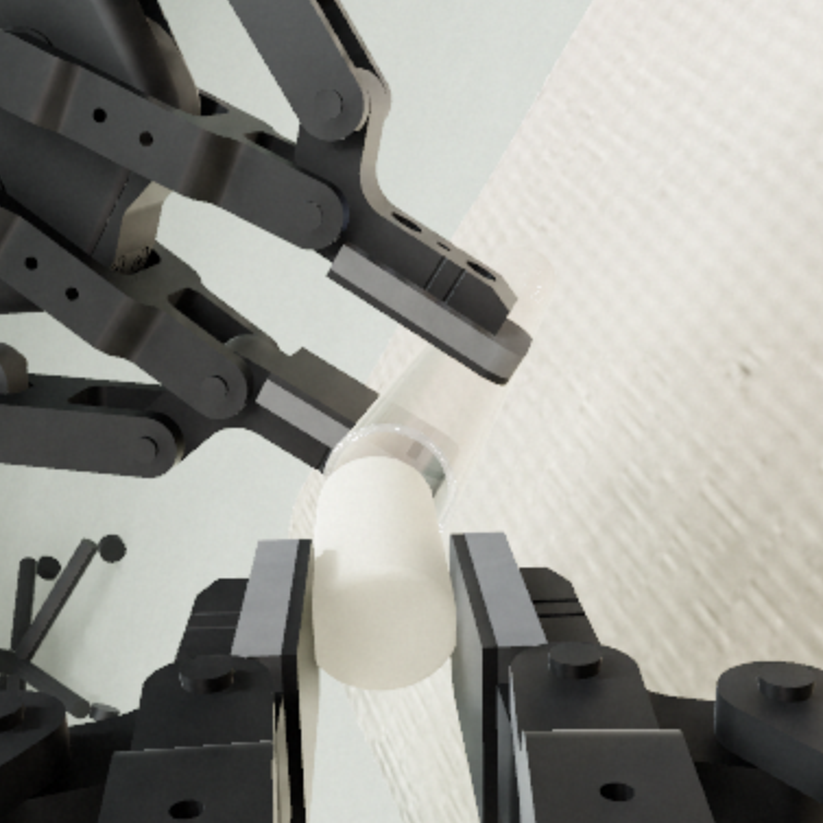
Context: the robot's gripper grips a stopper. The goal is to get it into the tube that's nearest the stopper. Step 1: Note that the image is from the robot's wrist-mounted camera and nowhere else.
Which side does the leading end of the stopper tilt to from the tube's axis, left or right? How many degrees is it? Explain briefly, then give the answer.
Leading end at (375, 502)
30 mm back along its center line: (381, 635)
If it were straight, that would be at (323, 582)
The difference has a component of 55.2 px right
At about 8.05 px/mm, that's 55.2 / 8.05 = 6.9 mm
Its rear end leans asin(6.9 / 30) = 13° that way, so its leading end points left
Answer: left, 13 degrees
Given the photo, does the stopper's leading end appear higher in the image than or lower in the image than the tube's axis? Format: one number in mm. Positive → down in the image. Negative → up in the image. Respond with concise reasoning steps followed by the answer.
Leading end at (375, 502), tube at (388, 491)
Gap along the axis ≈ 7.0 mm
Pushed straight in, it lands at (385, 487)
Its miss has a component of 3.8 px up in the image
Scale that way ≈ 6.44 px/mm
Offset = 3.8 / 6.44 = 0.6 mm
Answer: -0.6
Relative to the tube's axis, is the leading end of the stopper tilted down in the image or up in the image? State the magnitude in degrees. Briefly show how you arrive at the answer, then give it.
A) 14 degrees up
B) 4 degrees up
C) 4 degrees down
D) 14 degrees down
Leading end at (375, 502)
30 mm back along its center line: (381, 635)
If it were straight, that would be at (323, 582)
The difference has a component of 54.0 px down in the image
At about 7.57 px/mm, that's 54.0 / 7.57 = 7.1 mm
Its rear end leans asin(7.1 / 30) = 14° that way, so its leading end points up in the image
Answer: A
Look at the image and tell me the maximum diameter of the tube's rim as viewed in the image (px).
119 px
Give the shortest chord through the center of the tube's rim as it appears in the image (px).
110 px
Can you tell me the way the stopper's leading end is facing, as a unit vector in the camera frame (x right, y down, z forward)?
[-0.04, -0.53, 0.84]
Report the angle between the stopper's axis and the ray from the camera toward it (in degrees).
33 degrees
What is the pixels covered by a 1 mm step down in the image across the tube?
6.4
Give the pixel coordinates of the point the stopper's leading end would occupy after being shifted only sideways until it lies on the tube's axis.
(378, 506)
